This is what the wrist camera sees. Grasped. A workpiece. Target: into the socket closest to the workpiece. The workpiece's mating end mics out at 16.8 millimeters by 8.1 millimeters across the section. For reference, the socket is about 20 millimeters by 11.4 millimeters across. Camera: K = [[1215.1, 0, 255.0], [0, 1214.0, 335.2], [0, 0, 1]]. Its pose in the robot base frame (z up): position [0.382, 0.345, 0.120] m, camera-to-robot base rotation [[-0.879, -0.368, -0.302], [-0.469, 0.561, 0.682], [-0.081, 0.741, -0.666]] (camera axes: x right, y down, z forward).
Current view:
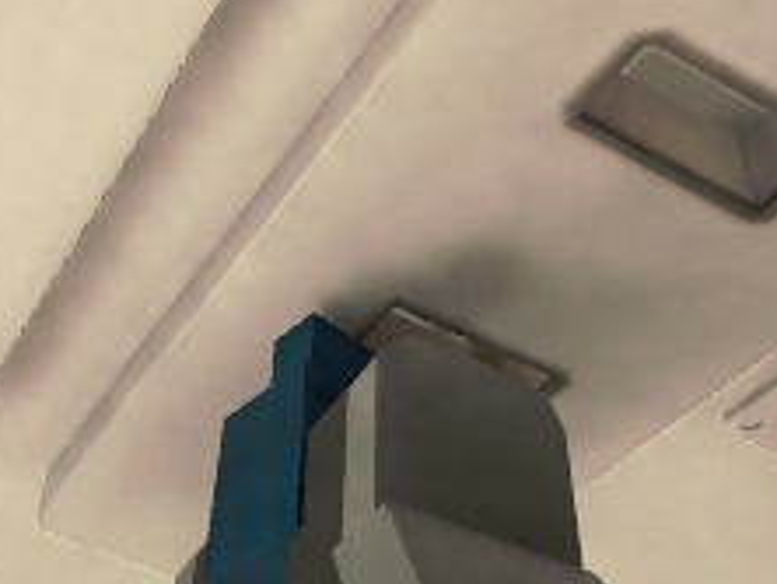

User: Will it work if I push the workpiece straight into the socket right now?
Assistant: Not yet. Roll the workpiece 11° counterclockwise, as seen from its rear end. Shift the workpiece 9.6 mm right and 4.8 mm farther from the camera. Then push it straight in.
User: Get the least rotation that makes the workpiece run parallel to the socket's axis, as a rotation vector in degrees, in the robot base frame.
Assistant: [0, 0, 0]
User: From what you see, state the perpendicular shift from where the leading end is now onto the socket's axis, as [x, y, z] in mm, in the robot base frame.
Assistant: [-10.7, -1.2, 0.0]
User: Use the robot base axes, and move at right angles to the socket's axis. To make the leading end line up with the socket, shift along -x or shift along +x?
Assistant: -x
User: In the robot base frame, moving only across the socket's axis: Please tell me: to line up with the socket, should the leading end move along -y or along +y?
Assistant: -y
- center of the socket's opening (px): (445, 375)
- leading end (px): (350, 371)
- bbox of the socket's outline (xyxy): [349, 311, 554, 427]
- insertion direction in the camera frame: [0.08, -0.74, 0.67]
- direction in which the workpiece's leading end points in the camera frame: [0.09, -0.74, 0.67]
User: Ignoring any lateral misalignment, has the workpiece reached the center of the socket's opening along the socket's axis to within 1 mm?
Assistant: no
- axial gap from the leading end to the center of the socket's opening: 3.6 mm
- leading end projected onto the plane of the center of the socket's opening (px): (351, 344)
